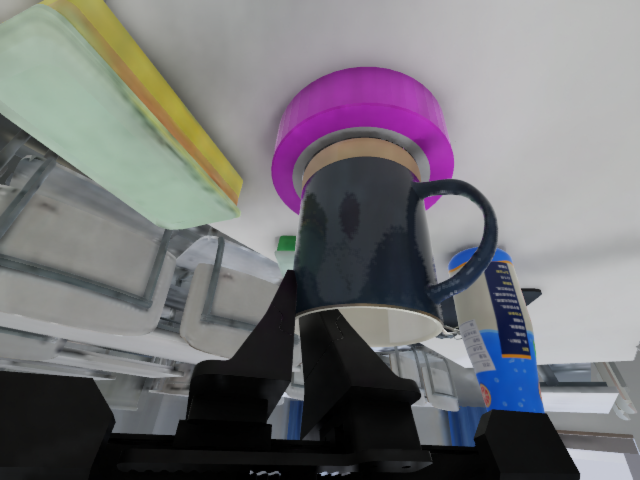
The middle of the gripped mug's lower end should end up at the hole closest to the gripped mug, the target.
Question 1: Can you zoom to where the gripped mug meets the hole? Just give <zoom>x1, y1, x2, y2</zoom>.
<zoom>160, 50, 550, 440</zoom>
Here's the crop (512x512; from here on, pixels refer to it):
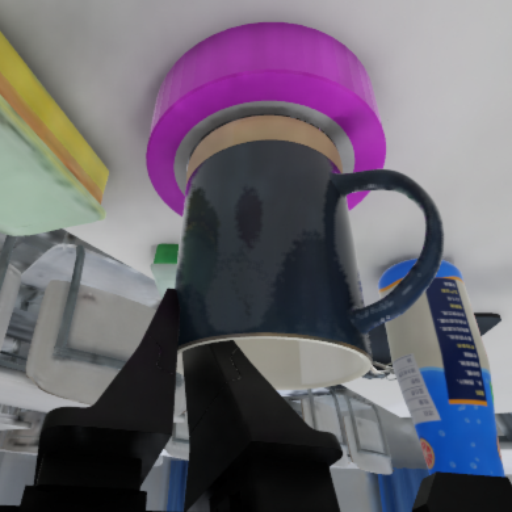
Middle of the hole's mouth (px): (261, 175)
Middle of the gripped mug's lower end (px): (262, 170)
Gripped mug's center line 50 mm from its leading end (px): (264, 252)
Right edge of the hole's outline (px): (339, 171)
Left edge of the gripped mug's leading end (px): (192, 173)
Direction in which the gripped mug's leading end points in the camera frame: [0.05, -0.86, 0.51]

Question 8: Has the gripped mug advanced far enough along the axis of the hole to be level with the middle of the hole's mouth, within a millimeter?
No
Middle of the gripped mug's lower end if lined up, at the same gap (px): (261, 182)
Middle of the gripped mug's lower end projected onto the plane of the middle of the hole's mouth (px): (262, 163)

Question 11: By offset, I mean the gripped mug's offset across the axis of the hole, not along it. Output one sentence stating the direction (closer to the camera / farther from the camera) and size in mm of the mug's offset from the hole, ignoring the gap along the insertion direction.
The mug is 9 mm closer to the camera.

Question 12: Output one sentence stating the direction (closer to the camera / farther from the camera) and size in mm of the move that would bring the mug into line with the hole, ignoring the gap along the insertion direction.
Move it 9 mm farther from the camera.
